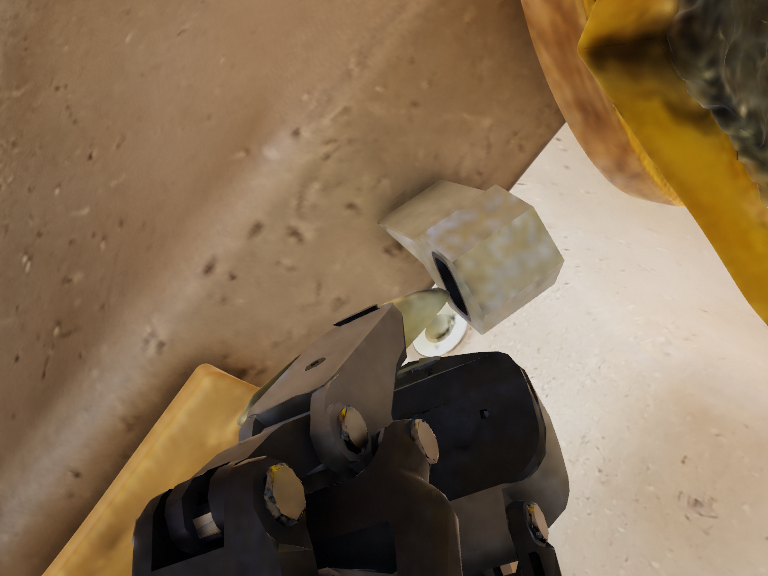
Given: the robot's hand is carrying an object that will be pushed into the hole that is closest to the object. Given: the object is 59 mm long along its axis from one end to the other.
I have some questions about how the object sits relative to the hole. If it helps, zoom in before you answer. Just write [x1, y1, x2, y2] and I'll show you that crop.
[380, 240, 490, 350]
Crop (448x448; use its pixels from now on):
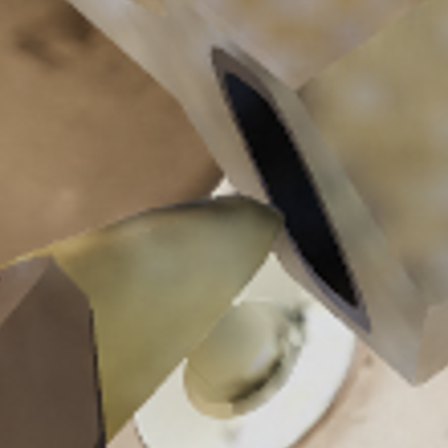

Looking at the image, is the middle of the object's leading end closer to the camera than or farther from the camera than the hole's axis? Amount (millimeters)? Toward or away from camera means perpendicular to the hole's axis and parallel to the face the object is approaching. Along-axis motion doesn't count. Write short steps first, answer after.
Leading end at (277, 205), hole at (289, 188)
Gap along the axis ≈ 0.6 mm
Pushed straight in, it lands at (285, 200)
Its miss has a component of 9.4 px farther from the camera
Scale that way ≈ 3.97 px/mm
Offset = 9.4 / 3.97 = 2.4 mm
Answer: farther, 2.4 mm

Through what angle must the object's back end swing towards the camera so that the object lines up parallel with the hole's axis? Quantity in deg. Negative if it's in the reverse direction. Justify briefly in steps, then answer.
If it were straight, the object would be seen about 77° from end-on
It's seen about 77° from end-on
Its back end leans 77 - 77 = 0°
Answer: 0

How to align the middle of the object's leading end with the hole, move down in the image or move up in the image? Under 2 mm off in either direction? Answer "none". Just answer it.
none

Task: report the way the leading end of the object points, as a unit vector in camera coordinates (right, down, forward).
[0.82, -0.55, 0.15]

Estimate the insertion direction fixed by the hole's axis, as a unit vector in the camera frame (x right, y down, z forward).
[0.82, -0.55, 0.16]

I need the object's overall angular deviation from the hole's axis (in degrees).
1 degree
